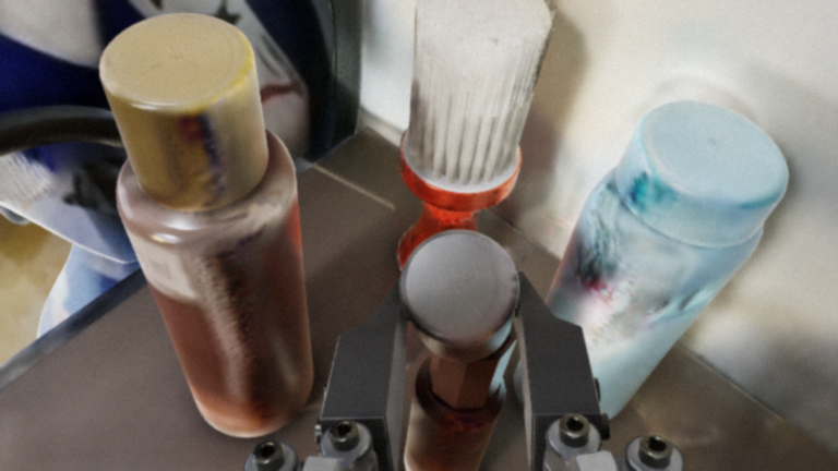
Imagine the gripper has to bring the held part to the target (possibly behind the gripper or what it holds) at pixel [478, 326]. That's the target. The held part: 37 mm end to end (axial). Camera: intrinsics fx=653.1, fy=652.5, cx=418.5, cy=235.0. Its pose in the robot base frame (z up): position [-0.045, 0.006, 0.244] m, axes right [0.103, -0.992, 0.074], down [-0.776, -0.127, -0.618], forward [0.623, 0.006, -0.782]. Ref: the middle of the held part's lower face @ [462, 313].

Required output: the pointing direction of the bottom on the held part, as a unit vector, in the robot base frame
[0.36, -0.14, -0.92]

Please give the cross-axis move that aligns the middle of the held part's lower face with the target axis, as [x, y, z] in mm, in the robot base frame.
[-0.5, -5.4, 0.0]

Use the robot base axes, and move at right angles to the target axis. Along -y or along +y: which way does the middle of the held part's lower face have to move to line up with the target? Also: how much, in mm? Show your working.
Move right ≈ 5.4 mm, along [-0.16, -0.99, 0.00]
Move farther from the camera ≈ 0.4 mm, along [0.99, -0.16, 0.00]
y: 5.4 × -0.99 + 0.4 × -0.16 = -5.4 mm
Final answer: 5.4 mm -y

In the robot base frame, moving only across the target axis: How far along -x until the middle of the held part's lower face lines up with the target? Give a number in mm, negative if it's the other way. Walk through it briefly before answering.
Move right ≈ 5.4 mm, along [-0.16, -0.99, 0.00]
Move farther from the camera ≈ 0.4 mm, along [0.99, -0.16, 0.00]
x: 5.4 × -0.16 + 0.4 × 0.99 = -0.5 mm
Final answer: 0.5

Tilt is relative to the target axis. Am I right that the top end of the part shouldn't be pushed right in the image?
No

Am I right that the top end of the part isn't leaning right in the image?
Yes

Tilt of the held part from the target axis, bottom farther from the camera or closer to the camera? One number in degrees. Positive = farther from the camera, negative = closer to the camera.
22

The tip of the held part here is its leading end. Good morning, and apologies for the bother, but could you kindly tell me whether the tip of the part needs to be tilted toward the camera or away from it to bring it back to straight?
Toward

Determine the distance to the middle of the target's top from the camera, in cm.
20.0 cm

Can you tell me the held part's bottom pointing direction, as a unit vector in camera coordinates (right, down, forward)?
[0.10, 0.31, 0.95]

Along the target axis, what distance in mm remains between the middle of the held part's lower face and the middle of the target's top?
5.8 mm

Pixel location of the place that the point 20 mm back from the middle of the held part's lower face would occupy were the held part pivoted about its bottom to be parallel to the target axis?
[472, 274]

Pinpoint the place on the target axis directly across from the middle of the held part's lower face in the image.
[480, 317]

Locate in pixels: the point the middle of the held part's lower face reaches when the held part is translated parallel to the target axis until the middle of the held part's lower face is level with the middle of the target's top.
[460, 323]

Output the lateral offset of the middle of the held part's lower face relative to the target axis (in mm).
5.5
